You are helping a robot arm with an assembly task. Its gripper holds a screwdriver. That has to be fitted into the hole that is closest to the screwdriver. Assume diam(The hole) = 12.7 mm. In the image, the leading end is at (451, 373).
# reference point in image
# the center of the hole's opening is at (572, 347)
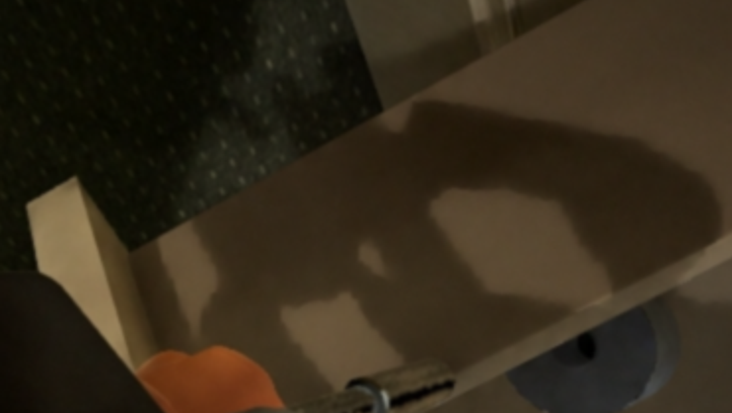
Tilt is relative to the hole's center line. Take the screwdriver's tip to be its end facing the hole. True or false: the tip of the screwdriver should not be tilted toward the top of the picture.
True

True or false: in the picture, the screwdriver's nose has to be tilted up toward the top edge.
False

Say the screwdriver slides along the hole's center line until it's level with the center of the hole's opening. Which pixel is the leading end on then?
(567, 349)

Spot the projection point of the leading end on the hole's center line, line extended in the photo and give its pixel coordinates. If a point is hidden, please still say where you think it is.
(457, 371)

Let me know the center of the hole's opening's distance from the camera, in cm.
29.1 cm

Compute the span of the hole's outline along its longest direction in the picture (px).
45 px

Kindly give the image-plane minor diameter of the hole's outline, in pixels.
40 px

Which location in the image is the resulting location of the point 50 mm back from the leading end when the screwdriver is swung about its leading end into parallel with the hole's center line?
(345, 396)

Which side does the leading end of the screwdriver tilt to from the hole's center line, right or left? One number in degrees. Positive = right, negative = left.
-1

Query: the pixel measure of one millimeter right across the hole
3.5
